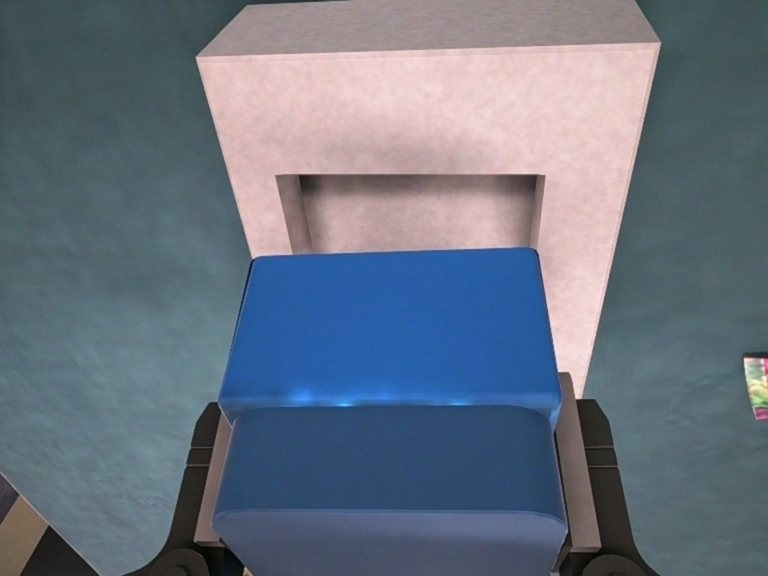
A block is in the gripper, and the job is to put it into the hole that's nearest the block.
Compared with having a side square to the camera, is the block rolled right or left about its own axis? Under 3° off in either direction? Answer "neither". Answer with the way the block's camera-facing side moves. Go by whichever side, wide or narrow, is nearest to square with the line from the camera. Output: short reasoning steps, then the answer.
Across its leading end, its midline runs from x=282, y=339 to x=524, y=334
Square to the camera, that would run from x=280, y=333 to x=523, y=340
So it's rolled about 5° left
Answer: Left
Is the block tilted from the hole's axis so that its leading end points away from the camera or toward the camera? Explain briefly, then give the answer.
Leading end at x=400, y=336
50 mm back along its center line: x=395, y=534
If it were straight, that would be at x=373, y=519
The difference has a component of 14.0 px away from the camera
At about 2.39 px/mm, that's 14.0 / 2.39 = 5.9 mm
Its rear end leans asin(5.9 / 50) = 7° that way, so its leading end points toward the camera
Answer: Toward
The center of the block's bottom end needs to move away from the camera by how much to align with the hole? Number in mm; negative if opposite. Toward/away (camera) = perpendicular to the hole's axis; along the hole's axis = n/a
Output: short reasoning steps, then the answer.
Leading end at x=400, y=336, hole at x=411, y=278
Gap along the axis ≈ 23.7 mm
Pushed straight in, it lands at x=409, y=277
Its miss has a component of 0.1 px toward the camera
Scale that way ≈ 2.63 px/mm
Offset = 0.1 / 2.63 = 0.0 mm
Answer: 0.0
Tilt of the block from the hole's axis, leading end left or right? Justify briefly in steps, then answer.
Leading end at x=400, y=336
50 mm back along its center line: x=395, y=534
If it were straight, that would be at x=373, y=519
The difference has a component of 24.4 px right
At about 5.02 px/mm, that's 24.4 / 5.02 = 4.9 mm
Its rear end leans asin(4.9 / 50) = 6° that way, so its leading end points left
Answer: Left
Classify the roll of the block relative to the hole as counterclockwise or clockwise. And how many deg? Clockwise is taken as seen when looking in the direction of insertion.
0°
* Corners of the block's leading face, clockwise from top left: x=251, y=255, x=537, y=246, x=514, y=398, x=304, y=400
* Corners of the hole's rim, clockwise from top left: x=274, y=174, x=545, y=174, x=523, y=363, x=314, y=353
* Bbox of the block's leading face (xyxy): [251, 246, 537, 400]
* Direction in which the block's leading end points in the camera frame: [0.04, -0.75, 0.66]
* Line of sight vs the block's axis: 53°
